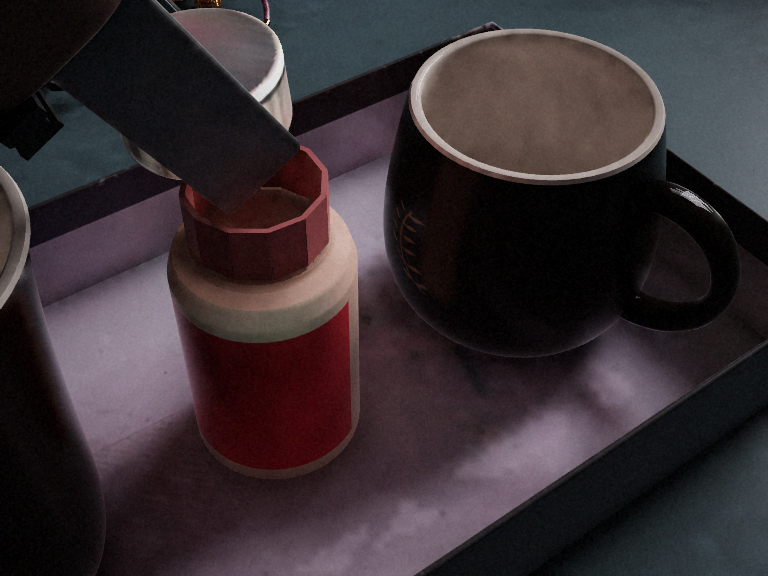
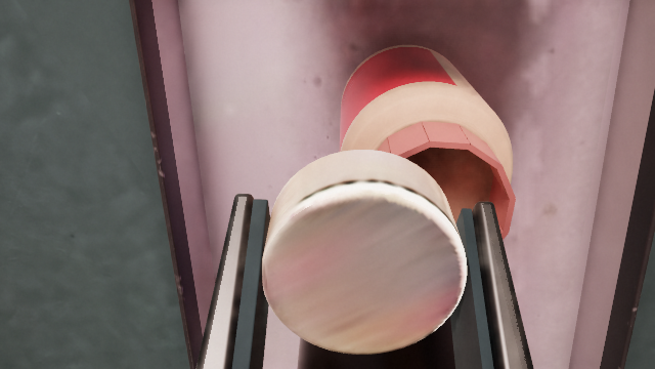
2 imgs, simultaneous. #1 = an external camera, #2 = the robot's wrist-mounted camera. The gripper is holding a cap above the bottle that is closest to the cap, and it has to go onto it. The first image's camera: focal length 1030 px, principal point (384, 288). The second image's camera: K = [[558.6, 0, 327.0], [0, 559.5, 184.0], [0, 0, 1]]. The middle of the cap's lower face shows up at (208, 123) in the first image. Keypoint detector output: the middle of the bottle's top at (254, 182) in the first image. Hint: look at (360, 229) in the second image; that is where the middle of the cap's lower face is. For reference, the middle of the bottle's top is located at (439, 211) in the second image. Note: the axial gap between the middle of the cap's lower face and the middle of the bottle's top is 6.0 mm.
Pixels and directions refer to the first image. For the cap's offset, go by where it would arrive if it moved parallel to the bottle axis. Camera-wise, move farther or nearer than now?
Nearer
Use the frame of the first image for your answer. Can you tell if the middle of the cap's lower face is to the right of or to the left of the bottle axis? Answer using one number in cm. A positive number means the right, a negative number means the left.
-0.89
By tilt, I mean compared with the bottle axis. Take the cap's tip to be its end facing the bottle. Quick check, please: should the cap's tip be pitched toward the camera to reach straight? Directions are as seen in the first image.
Yes
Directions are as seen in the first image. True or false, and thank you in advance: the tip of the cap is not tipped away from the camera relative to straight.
False
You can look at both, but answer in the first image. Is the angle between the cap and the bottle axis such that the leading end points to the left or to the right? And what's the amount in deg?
right, 5°
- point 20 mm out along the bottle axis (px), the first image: (246, 113)
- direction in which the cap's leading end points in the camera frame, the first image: [0.06, 0.64, 0.77]
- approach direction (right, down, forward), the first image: [-0.01, 0.69, 0.72]
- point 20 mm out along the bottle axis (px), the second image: (454, 255)
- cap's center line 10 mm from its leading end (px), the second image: (362, 255)
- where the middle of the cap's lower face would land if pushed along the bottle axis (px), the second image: (359, 217)
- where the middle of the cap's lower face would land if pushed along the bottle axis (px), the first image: (211, 143)
